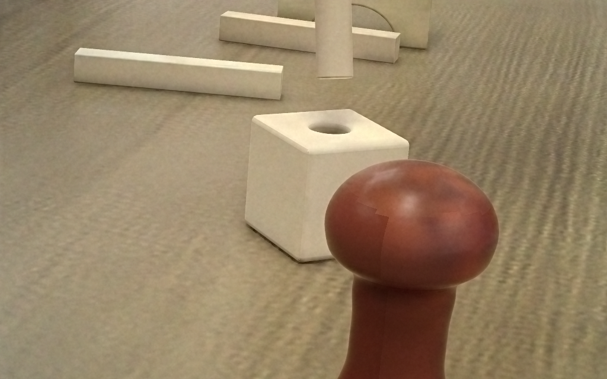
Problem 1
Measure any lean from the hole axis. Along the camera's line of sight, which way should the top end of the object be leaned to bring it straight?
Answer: Toward the camera

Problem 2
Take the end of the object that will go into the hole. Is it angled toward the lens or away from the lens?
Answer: Toward the lens

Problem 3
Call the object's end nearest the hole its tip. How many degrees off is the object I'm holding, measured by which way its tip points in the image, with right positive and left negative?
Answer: 7°
